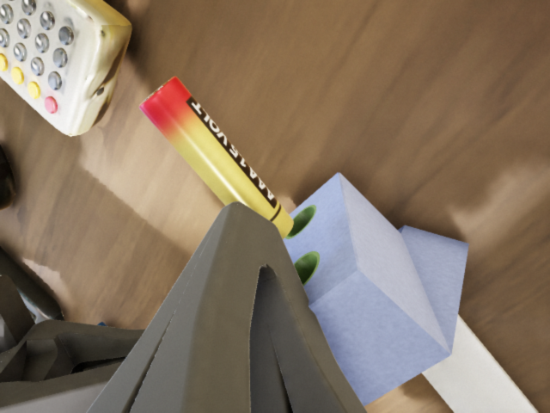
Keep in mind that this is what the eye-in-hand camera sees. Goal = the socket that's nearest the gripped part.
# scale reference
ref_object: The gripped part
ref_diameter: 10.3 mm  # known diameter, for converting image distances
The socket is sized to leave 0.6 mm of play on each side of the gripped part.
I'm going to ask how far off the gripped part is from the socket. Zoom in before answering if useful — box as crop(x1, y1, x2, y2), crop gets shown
crop(190, 100, 410, 320)
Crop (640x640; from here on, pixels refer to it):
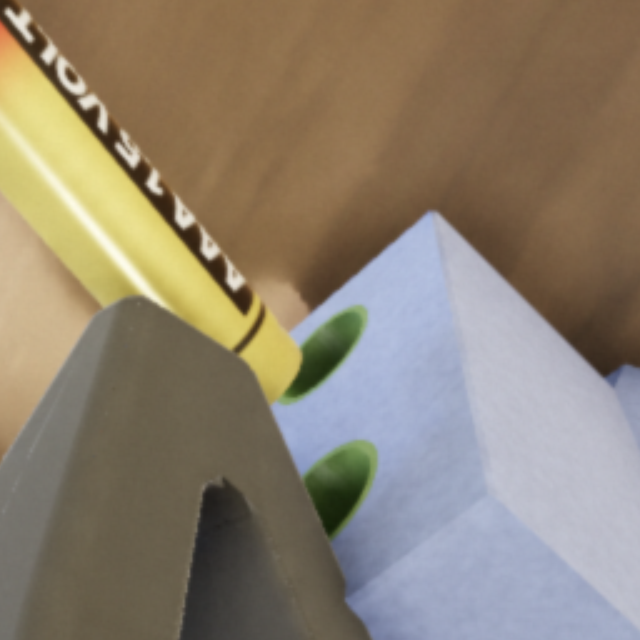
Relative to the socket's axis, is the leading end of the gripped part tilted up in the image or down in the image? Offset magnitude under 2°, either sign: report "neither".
Down
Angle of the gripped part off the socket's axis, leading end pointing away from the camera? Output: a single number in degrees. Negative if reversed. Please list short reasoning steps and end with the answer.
If it were straight, the gripped part would be seen about 71° from end-on
It's seen about 64° from end-on
Its tail end leans 71 - 64 = 7° towards the camera, so its leading end points away from the camera
=> +7
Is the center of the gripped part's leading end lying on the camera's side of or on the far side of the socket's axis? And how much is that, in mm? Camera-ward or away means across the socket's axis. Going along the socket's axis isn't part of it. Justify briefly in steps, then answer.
Leading end at (260, 394), socket at (319, 502)
Gap along the axis ≈ 8.3 mm
Pushed straight in, it lands at (327, 453)
Its miss has a component of 25.6 px away from the camera
Scale that way ≈ 4.74 px/mm
Offset = 25.6 / 4.74 = 5.4 mm
=> 5.4 mm to the far side
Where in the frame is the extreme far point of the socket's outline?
(299, 483)
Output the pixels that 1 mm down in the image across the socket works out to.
12.0
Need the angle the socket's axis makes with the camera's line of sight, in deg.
66
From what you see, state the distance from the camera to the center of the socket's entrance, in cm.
10.4 cm
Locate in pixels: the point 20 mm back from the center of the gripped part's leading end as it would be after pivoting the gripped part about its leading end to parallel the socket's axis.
(86, 240)
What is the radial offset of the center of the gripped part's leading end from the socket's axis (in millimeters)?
6.5
